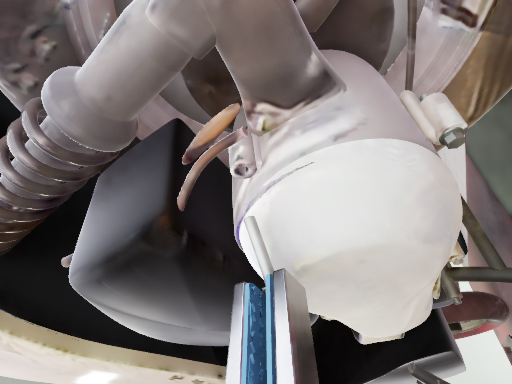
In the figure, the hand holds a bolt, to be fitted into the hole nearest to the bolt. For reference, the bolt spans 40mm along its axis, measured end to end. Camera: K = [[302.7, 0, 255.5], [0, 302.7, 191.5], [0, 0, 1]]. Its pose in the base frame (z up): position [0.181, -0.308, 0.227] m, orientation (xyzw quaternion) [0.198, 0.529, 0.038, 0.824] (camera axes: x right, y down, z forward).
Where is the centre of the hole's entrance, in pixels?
(243, 171)
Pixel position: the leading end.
(248, 217)
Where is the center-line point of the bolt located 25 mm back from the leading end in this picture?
(265, 265)
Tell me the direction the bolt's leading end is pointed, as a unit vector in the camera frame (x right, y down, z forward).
[-0.33, -0.89, 0.33]
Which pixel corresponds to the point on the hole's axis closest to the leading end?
(247, 216)
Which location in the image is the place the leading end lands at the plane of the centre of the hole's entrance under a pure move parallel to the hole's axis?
(244, 171)
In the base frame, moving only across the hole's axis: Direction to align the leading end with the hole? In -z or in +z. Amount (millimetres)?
0 mm
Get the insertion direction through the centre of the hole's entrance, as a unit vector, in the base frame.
[0.38, -0.93, 0.00]
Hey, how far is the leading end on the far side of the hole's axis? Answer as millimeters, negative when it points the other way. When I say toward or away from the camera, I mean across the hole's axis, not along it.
1
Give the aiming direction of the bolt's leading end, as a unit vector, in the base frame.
[0.02, -1.00, 0.08]
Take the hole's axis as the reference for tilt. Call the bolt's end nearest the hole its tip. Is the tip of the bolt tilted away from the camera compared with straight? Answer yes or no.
no
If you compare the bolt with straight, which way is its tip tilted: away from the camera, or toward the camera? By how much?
Toward the camera, 17 degrees
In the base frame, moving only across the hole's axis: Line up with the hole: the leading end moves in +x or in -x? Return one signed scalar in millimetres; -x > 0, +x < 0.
1
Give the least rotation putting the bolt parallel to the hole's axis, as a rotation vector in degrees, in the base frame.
[4, 2, 21]
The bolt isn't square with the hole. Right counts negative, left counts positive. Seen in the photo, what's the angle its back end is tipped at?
-14°
